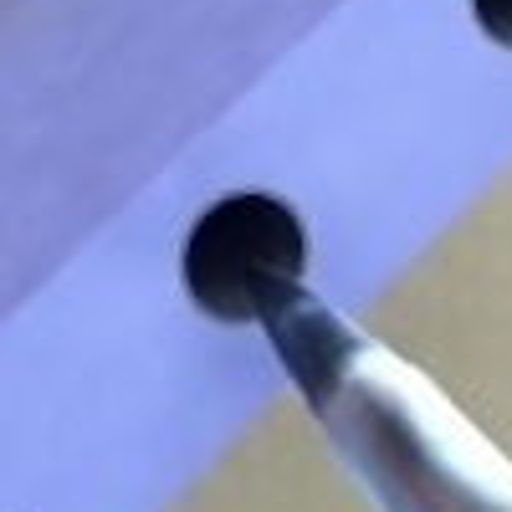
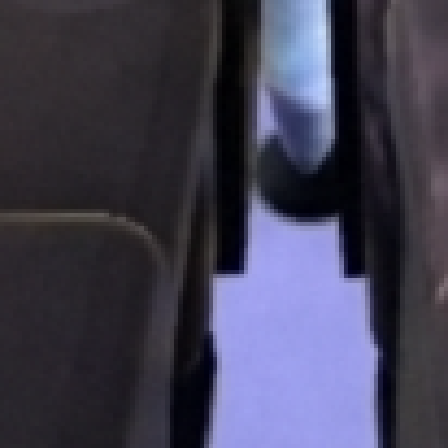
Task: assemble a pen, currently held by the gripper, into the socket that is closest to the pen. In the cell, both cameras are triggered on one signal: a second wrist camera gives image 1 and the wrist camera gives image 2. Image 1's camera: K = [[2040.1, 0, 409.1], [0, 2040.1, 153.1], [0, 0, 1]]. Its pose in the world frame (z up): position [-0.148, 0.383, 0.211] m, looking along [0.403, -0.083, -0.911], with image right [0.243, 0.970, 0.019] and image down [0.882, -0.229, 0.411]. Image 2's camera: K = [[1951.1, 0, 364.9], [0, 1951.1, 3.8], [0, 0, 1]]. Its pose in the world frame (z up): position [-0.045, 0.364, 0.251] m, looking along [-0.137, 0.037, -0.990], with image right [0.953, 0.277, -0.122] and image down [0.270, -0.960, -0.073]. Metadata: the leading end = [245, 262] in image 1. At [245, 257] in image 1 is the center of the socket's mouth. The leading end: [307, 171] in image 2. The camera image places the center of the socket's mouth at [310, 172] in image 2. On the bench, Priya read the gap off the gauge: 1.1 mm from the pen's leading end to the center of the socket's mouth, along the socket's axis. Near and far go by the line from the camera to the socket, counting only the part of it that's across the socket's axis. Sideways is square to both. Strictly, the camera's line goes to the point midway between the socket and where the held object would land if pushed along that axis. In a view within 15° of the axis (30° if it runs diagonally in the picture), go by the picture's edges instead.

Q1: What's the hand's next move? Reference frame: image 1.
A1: Tilt the pen's tail end 8° up in the image and 3° away from the camera, pivoting on its leading end. Then push it straight in.
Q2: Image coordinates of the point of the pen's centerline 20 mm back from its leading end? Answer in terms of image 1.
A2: [328, 357]
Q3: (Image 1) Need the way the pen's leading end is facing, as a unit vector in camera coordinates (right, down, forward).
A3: [-0.39, -0.32, 0.86]
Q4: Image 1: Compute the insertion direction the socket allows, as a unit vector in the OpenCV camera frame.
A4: [-0.50, -0.24, 0.83]
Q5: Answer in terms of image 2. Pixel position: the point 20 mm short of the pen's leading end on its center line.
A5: [307, 97]
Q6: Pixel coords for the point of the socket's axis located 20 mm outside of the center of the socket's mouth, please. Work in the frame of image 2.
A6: [312, 71]
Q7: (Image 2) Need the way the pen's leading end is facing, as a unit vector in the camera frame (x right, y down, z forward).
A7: [-0.02, 0.42, 0.91]
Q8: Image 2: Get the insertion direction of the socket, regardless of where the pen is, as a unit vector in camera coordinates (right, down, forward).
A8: [-0.03, 0.54, 0.84]
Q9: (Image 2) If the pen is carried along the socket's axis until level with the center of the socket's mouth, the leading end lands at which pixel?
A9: [307, 176]
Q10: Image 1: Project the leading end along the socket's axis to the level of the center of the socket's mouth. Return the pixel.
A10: [239, 258]
